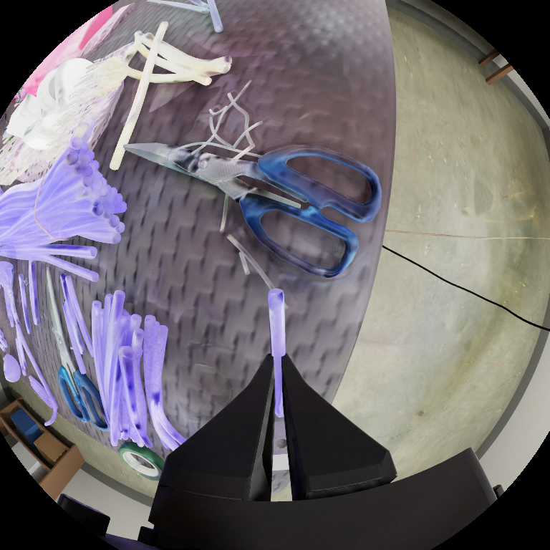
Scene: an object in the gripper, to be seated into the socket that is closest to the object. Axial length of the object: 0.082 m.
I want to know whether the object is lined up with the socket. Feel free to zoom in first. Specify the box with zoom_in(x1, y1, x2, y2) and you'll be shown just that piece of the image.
zoom_in(240, 380, 340, 480)
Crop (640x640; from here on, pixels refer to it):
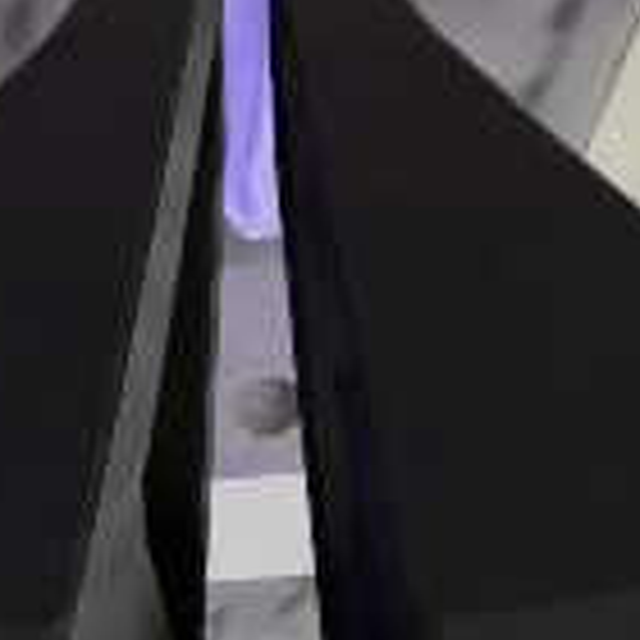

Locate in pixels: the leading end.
(260, 220)

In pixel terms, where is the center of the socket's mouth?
(268, 406)

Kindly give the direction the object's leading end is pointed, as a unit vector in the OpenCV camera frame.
[0.04, 0.96, 0.28]

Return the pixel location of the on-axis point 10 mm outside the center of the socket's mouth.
(267, 367)

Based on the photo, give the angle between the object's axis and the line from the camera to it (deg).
37.2 degrees

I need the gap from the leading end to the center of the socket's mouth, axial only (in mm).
30.2 mm

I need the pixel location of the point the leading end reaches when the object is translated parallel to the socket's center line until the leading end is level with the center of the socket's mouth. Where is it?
(263, 357)

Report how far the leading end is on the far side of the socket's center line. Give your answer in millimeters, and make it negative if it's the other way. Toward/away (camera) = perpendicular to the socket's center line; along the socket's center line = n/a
6.5

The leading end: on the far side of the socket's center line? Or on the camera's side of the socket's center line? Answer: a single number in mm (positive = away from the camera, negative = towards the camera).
6.5

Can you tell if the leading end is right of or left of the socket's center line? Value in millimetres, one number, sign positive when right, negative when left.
-0.5

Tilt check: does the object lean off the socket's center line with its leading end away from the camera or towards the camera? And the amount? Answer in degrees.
towards, 4.3 degrees

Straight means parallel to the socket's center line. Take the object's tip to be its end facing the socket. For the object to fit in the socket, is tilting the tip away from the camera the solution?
Yes
